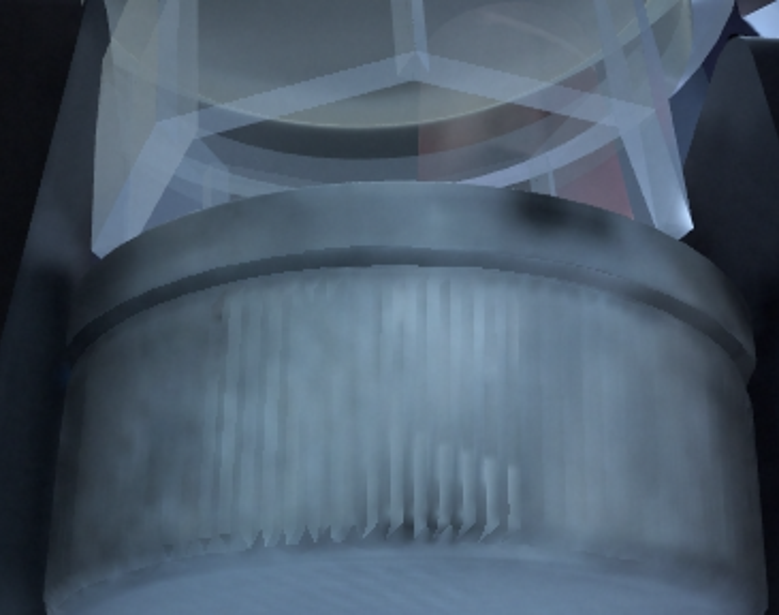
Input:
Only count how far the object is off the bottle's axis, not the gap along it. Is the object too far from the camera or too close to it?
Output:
Too far from the camera, by 6 mm.

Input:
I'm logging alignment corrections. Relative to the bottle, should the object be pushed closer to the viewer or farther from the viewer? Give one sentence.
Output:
It should be pushed closer to the viewer.

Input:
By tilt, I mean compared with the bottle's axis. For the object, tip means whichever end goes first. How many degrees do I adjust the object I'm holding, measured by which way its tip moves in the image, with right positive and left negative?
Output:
-4°

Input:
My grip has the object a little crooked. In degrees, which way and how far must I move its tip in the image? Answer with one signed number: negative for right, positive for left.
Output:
4°
